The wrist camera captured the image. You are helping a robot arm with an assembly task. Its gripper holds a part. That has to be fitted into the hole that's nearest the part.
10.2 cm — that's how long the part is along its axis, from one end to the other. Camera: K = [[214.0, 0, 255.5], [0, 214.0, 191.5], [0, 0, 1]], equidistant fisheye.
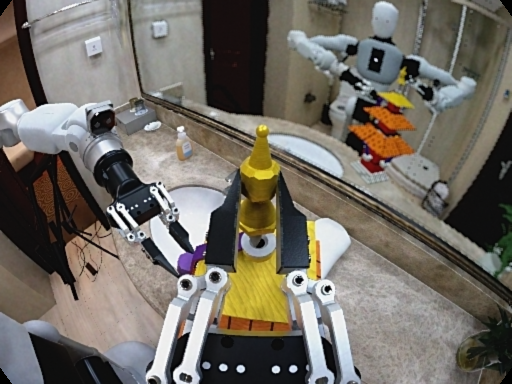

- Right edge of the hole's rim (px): [267, 241]
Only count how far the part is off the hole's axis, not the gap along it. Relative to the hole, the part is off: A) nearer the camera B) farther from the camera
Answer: A
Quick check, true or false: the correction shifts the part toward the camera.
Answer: False
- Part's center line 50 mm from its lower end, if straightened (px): [256, 204]
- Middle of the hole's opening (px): [258, 241]
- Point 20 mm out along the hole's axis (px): [259, 227]
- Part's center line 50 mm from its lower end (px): [257, 200]
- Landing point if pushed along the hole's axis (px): [254, 245]
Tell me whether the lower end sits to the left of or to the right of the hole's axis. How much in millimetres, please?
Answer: Left, 3.1 mm
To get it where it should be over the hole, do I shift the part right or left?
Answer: right
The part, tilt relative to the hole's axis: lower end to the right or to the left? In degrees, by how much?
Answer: Left, 1 degree
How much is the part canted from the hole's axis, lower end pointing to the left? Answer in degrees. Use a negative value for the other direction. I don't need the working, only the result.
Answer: +1
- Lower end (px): [254, 245]
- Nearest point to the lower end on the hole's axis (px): [258, 240]
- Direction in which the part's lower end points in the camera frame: [-0.04, 0.76, 0.65]
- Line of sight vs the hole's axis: 32 degrees
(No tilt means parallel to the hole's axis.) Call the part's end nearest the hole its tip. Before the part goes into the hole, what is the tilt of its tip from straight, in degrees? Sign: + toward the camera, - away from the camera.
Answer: +4°
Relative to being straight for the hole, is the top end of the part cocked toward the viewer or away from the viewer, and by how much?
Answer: Away from the viewer, 4°
